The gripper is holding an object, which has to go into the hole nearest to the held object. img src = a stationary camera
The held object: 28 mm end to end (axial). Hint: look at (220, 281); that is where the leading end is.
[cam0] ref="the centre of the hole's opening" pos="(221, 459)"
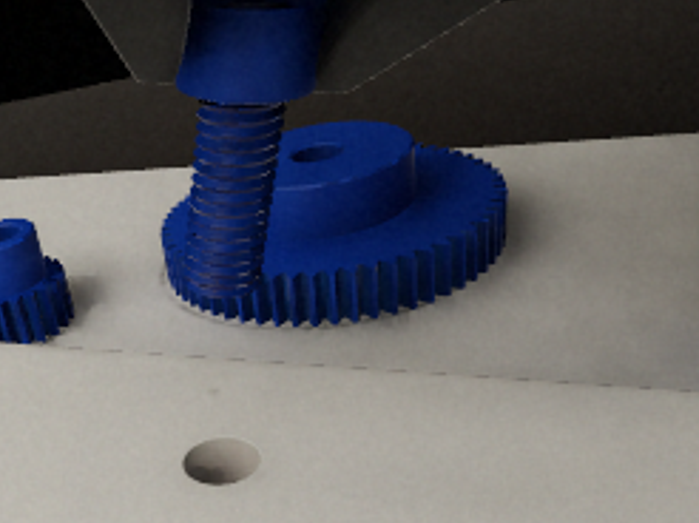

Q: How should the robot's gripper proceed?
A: Swing the object's tail end 14° to the left, pivoting on its leading end. Move the object 3.0 mm to the left. Then guide it straight in.
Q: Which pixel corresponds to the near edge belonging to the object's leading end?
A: (223, 298)
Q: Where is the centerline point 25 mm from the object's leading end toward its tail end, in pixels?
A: (250, 35)
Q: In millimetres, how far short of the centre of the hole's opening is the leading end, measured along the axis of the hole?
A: 23.9 mm
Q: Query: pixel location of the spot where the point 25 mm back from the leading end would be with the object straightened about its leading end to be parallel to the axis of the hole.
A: (184, 43)
